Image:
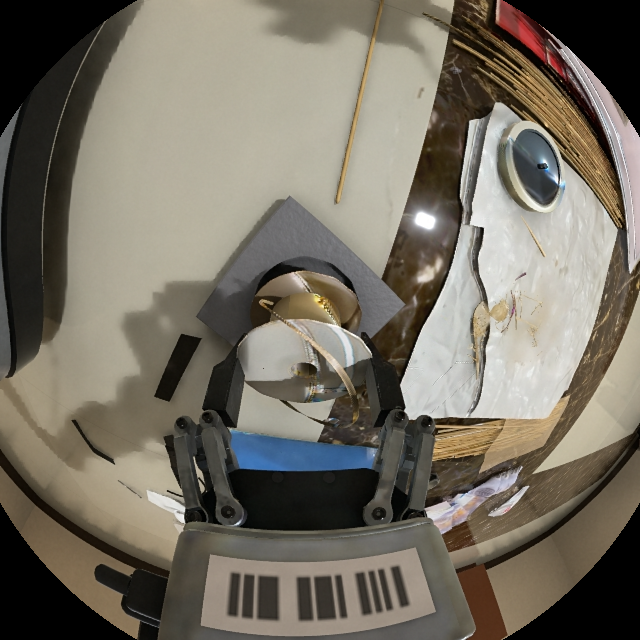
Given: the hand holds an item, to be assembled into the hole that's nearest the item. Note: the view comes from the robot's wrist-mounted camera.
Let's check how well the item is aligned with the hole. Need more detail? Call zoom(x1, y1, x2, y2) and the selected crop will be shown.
zoom(190, 170, 450, 430)
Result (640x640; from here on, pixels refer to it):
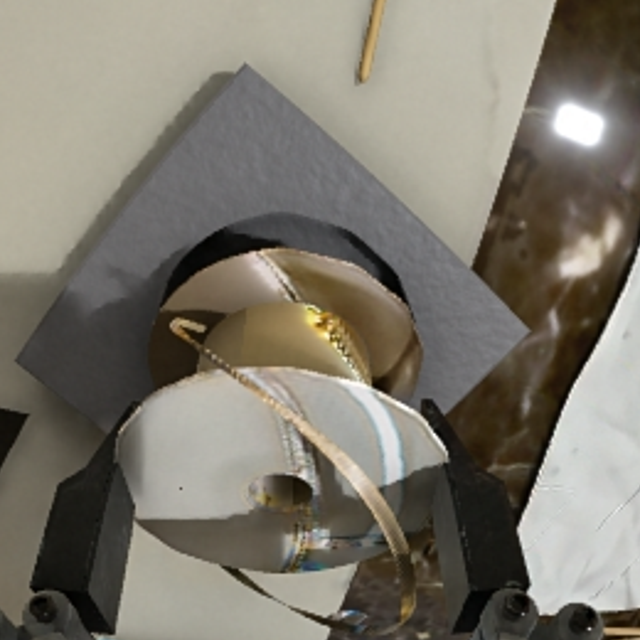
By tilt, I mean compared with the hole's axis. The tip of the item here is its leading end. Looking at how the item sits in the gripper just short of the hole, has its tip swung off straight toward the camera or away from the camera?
Its tip has swung 19.9° toward the camera.
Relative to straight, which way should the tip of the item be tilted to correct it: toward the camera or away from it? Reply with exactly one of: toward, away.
away
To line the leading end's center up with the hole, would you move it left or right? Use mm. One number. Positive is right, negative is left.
-1
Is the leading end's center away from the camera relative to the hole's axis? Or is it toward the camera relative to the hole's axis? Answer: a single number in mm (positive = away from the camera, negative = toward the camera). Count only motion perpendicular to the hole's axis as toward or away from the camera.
0
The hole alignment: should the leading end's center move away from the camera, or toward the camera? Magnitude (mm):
0 mm
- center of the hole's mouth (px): [283, 346]
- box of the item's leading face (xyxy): [149, 248, 422, 454]
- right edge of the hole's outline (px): [416, 353]
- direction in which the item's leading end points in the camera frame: [-0.02, -0.68, 0.74]
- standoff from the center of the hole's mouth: 15 mm
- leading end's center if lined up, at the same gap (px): [282, 365]
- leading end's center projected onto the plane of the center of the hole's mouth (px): [286, 348]
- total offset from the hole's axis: 1 mm
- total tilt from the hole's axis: 19.9°
